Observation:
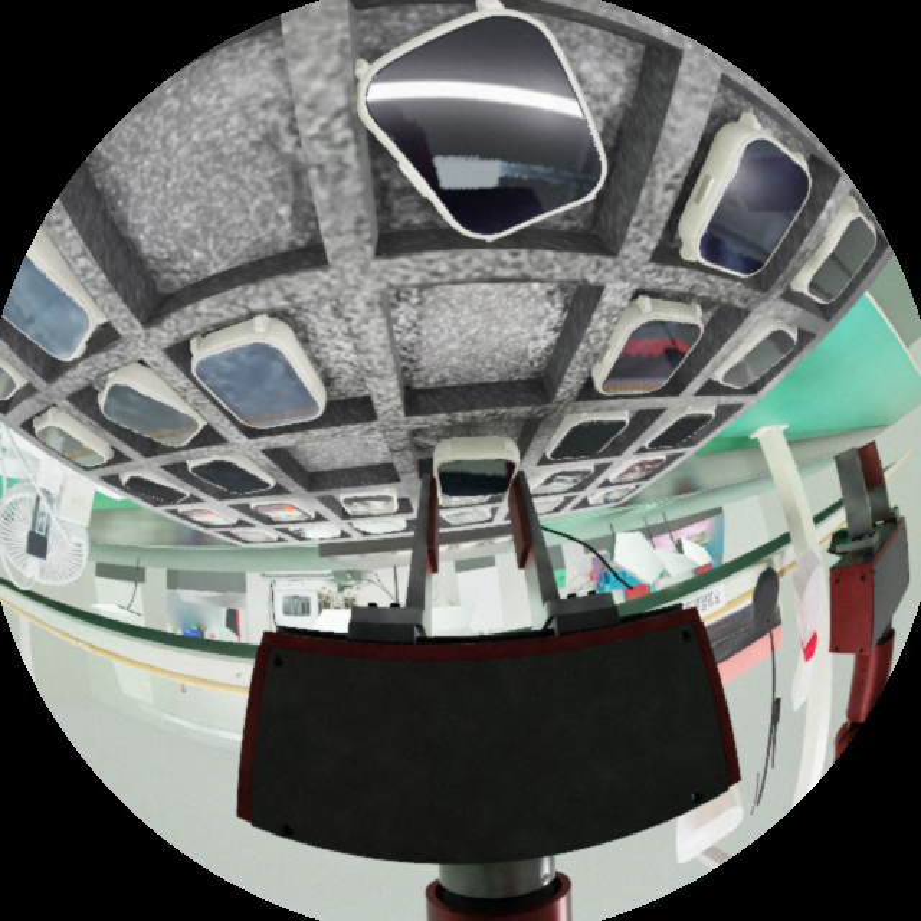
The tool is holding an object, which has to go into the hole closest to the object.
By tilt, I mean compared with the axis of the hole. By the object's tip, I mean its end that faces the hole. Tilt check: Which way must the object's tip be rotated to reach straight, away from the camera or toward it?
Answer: The tip must be rotated 3.0° toward the camera.
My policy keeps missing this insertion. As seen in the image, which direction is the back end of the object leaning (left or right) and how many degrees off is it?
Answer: Left, 5.5 degrees
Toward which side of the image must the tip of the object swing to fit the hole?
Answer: Left
